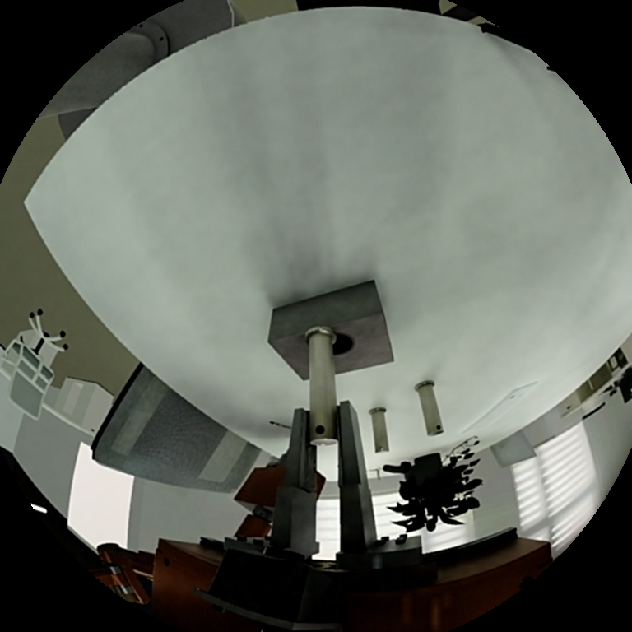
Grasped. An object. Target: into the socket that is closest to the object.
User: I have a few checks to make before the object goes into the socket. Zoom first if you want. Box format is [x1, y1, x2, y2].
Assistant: [220, 280, 420, 480]
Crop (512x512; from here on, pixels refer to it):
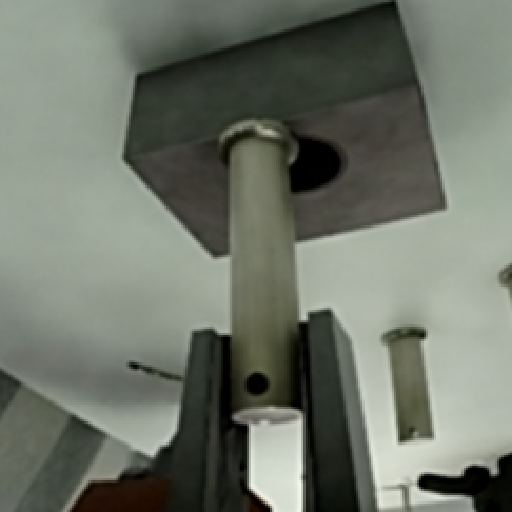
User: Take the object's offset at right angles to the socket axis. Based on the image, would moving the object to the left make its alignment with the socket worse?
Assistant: Yes
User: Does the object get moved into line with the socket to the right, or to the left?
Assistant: right
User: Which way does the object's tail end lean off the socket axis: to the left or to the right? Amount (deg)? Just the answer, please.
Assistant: right, 0.9°
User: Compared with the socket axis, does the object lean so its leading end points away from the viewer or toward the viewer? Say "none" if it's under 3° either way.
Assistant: none
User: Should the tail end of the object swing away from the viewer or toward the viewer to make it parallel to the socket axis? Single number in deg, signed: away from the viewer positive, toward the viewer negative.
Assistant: 0.7
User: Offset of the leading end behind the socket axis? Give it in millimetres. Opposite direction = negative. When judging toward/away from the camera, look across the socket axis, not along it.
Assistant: -9.9
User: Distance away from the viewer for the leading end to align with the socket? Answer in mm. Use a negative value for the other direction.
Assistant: 9.9
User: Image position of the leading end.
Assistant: (258, 144)
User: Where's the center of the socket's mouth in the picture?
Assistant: (297, 166)
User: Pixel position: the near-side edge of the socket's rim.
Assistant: (297, 139)
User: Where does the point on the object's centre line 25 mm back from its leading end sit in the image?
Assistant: (262, 237)
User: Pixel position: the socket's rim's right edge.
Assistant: (340, 164)
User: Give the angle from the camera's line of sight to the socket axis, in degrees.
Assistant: 54.0°
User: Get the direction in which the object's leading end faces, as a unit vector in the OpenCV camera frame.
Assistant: [-0.02, -0.72, 0.69]
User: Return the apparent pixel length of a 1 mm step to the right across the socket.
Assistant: 4.1
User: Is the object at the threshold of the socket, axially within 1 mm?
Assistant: yes
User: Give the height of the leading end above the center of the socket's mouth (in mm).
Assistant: 0.2 mm
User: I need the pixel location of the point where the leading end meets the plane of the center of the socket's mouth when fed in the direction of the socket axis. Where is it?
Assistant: (258, 143)
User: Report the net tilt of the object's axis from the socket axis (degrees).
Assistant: 1.2°
